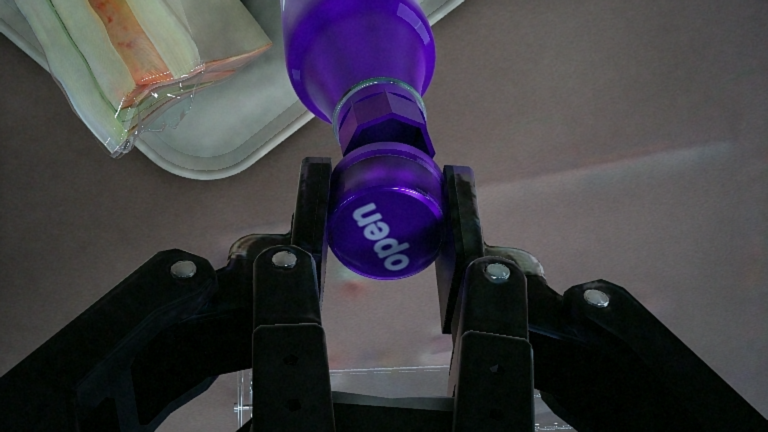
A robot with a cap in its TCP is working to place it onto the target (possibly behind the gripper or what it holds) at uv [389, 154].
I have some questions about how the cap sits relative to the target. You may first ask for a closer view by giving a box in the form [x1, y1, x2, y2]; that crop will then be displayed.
[290, 40, 490, 240]
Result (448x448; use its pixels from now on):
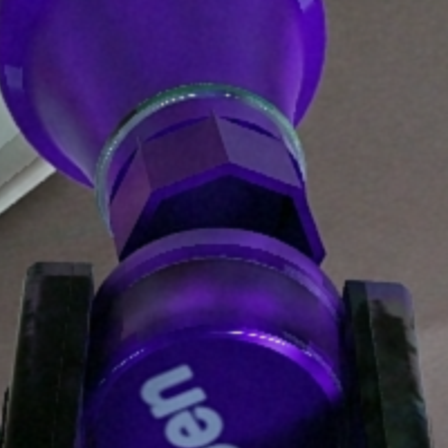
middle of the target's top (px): [223, 256]
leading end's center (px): [217, 344]
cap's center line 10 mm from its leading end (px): [217, 396]
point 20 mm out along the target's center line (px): [251, 352]
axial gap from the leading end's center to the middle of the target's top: 1.32 cm
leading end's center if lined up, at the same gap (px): [241, 317]
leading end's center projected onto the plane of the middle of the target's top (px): [201, 282]
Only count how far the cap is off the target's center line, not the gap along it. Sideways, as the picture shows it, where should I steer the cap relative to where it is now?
Further right
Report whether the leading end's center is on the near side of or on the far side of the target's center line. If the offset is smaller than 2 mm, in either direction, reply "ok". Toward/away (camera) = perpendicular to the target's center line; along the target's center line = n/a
far side
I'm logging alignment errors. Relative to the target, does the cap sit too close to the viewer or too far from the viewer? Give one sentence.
It sits too far from the viewer.
